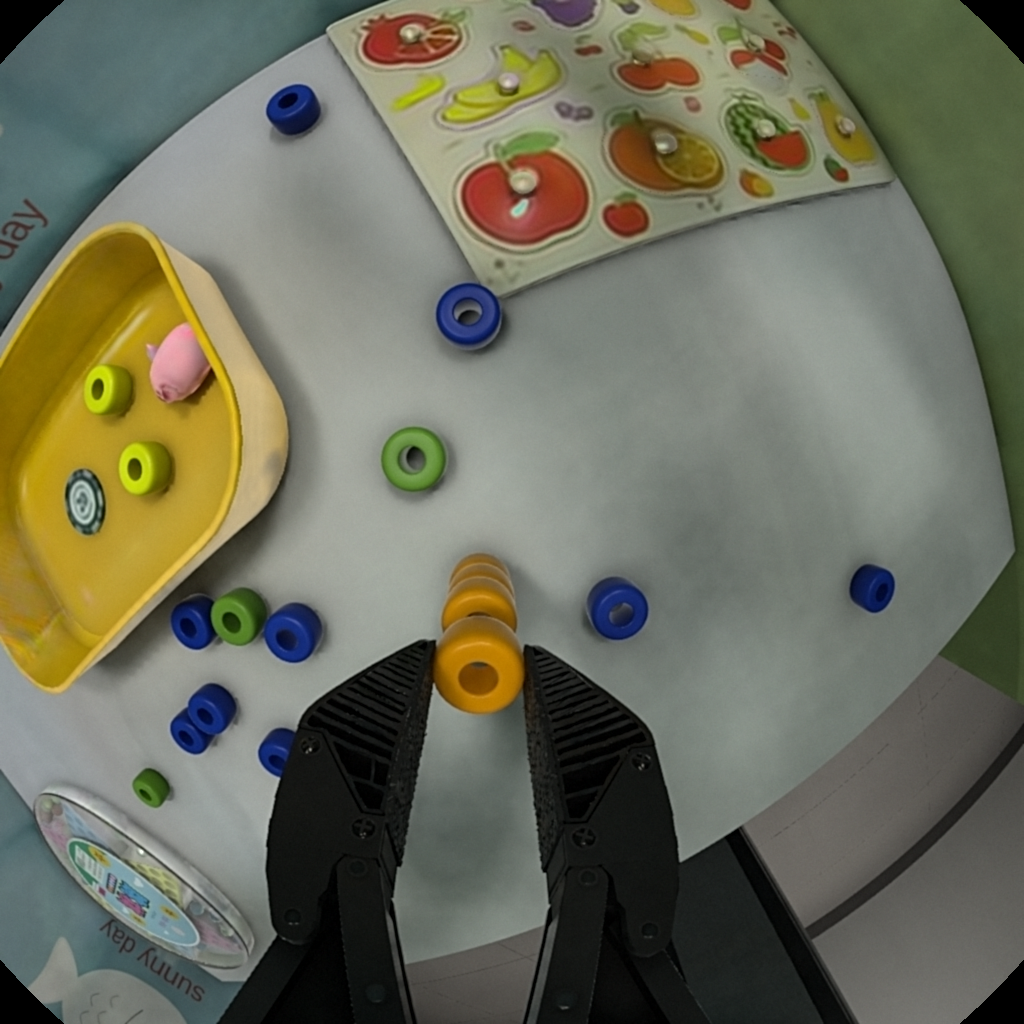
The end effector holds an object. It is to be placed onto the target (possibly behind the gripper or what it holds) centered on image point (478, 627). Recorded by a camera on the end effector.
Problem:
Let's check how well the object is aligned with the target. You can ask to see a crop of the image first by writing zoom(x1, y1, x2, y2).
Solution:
zoom(390, 560, 560, 730)
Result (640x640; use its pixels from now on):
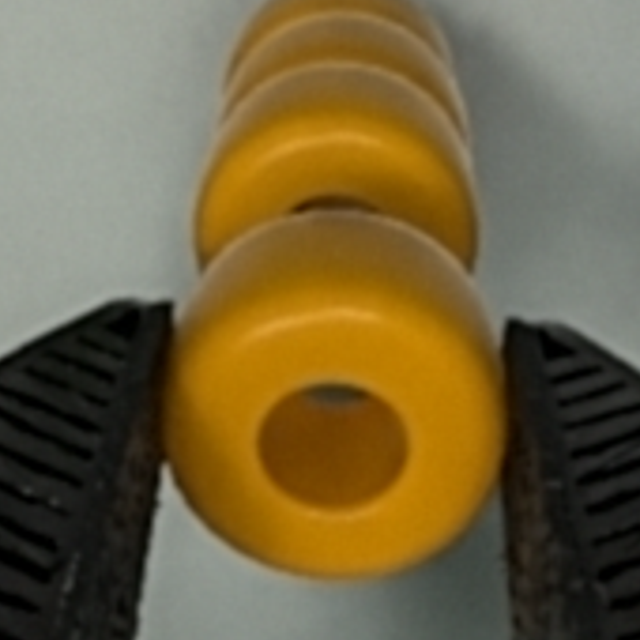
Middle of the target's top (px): (334, 253)
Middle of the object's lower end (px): (336, 343)
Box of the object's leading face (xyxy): [186, 205, 488, 472]
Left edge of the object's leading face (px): (185, 333)
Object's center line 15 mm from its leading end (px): (333, 425)
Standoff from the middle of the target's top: 14.1 mm
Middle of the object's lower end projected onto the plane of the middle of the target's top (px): (340, 277)
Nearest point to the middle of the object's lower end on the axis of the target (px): (330, 318)
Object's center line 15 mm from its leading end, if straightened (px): (332, 426)

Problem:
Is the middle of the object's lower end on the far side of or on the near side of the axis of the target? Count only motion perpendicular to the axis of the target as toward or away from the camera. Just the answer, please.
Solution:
Far side

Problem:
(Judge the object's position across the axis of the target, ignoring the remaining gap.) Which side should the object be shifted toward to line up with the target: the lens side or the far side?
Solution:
the lens side
